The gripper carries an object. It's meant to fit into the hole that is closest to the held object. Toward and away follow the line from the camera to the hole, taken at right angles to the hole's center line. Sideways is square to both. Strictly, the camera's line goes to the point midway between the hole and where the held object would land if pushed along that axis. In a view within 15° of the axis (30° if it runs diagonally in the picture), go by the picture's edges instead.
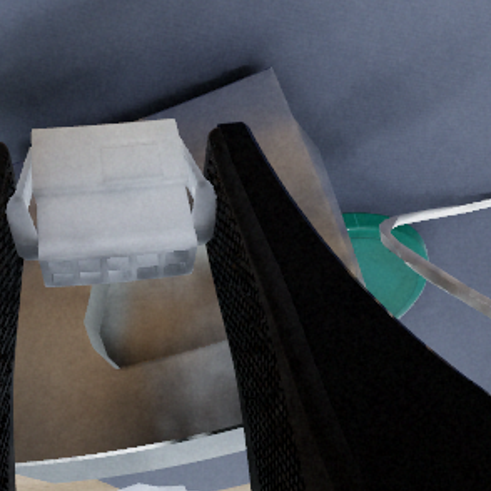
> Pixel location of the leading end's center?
x=111, y=221
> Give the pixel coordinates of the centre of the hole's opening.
x=165, y=292
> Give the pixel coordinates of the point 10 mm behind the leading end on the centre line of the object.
x=110, y=189
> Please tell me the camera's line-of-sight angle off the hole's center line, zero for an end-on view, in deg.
31°
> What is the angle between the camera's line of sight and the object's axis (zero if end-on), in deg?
31°
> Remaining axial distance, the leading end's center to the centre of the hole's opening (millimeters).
34.4 mm
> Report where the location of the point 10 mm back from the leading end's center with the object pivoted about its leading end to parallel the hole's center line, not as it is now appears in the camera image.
x=84, y=192
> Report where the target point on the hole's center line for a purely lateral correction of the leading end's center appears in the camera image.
x=92, y=218
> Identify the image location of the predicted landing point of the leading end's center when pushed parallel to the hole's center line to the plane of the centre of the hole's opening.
x=182, y=295
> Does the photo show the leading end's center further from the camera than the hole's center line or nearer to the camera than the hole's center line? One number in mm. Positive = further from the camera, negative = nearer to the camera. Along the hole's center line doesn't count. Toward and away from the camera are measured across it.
-3.3
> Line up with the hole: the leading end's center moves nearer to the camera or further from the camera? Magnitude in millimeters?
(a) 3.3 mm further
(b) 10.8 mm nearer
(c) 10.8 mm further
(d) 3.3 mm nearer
a
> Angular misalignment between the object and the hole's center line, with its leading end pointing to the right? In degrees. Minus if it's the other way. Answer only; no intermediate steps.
-19
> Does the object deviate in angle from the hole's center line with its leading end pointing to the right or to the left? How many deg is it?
left, 19°
